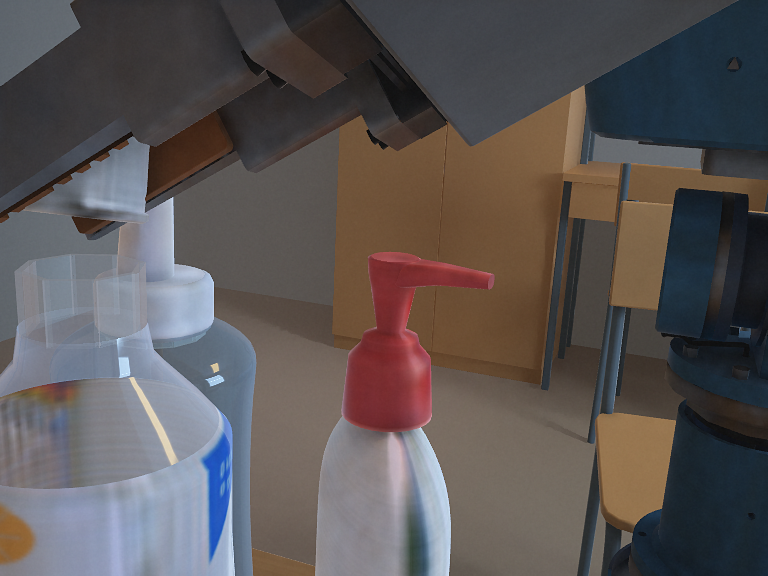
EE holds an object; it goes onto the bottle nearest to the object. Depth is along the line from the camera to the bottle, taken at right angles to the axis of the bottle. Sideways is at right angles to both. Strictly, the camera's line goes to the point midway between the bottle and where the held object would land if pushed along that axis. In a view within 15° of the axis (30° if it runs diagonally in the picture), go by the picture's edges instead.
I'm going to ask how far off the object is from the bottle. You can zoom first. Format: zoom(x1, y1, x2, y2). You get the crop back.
zoom(10, 130, 220, 340)
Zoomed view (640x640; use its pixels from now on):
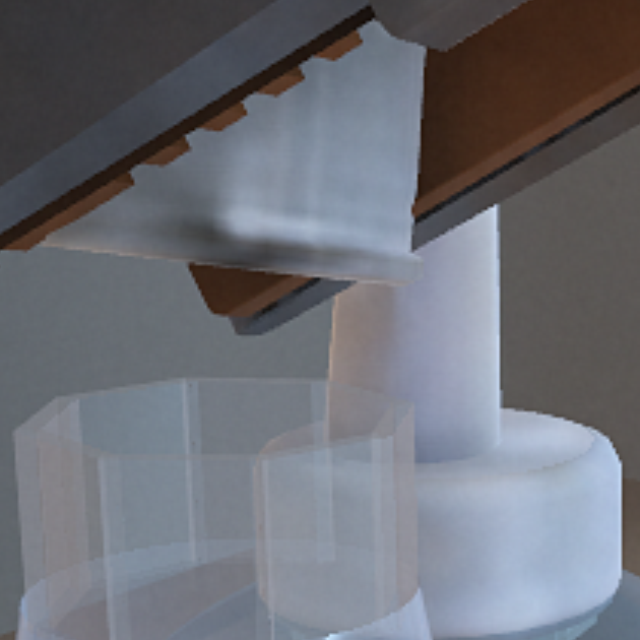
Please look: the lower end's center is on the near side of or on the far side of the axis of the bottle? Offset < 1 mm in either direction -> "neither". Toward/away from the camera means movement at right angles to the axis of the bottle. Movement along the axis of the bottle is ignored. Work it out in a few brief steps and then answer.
Lower end at [169, 258], bottle at [221, 416]
Gap along the axis ≈ 11.1 mm
Pushed straight on, it lands at [178, 430]
Its miss has a component of 11.9 px to the near side
Scale that way ≈ 3.6 px/mm
Offset = 11.9 / 3.6 = 3.3 mm
Final answer: Near side
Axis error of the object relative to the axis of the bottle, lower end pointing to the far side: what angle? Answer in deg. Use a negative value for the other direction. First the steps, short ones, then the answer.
If it were straight, the object would be seen about 80° from end-on
It's seen about 89° from end-on
Its tail end leans 89 - 80 = 9° to the far side, so its lower end points to the near side
Final answer: -9
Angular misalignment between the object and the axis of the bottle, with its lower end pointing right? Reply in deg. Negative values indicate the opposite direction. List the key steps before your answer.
Lower end at [169, 258]
10 mm back along its center line: [184, 98]
If it were straight, that would be at [160, 97]
The difference has a component of 24.0 px right
At about 17.43 px/mm, that's 24.0 / 17.43 = 1.4 mm
Its tail end leans asin(1.4 / 10) = 8° that way, so its lower end points left
Final answer: -8
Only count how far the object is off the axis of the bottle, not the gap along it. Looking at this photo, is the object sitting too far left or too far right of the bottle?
It's sitting too far left.
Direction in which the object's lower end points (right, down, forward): [-0.12, 0.99, 0.05]
